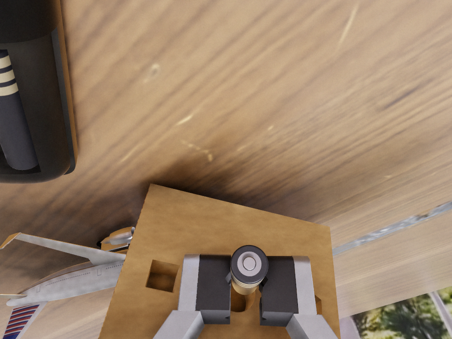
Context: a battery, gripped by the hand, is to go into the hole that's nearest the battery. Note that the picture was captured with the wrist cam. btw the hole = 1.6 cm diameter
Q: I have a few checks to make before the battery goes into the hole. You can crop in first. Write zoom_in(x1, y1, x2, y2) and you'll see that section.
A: zoom_in(180, 189, 330, 339)
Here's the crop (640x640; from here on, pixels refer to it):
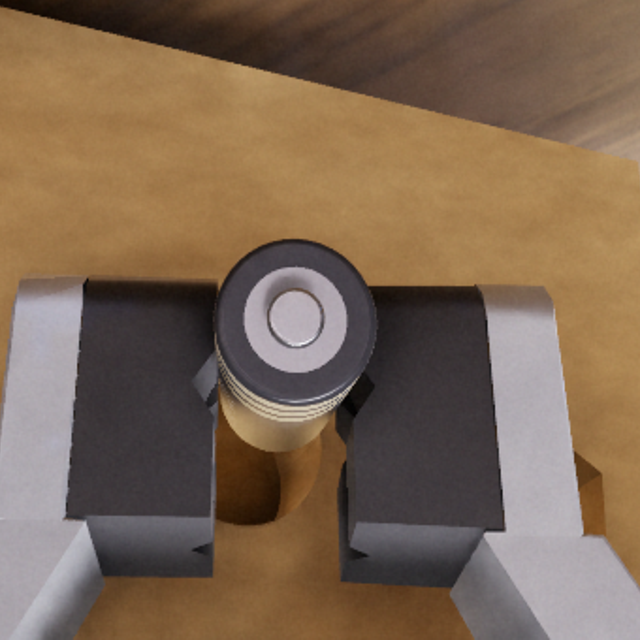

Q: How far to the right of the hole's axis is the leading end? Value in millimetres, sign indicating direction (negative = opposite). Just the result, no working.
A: 1

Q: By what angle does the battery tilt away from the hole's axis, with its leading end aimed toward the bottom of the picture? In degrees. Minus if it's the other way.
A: -15

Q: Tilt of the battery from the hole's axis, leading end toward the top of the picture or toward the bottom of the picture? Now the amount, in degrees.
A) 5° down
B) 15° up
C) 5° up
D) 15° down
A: B
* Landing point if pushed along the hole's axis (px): (246, 429)
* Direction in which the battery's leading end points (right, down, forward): [0.03, 0.41, 0.91]
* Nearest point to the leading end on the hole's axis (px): (270, 400)

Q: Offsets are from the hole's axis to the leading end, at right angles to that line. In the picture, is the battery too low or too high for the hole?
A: It's too high in the picture.
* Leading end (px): (276, 392)
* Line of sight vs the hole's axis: 24°
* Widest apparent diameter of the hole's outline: 176 px
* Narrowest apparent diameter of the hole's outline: 156 px
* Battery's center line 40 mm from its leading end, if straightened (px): (442, 186)
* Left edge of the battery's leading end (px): (220, 388)
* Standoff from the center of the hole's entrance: 10 mm

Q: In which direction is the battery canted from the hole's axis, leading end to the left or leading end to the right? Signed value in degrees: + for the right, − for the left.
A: 15

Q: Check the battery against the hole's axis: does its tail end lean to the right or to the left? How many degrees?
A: Left, 15°
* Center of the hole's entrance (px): (240, 437)
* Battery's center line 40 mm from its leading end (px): (292, 327)
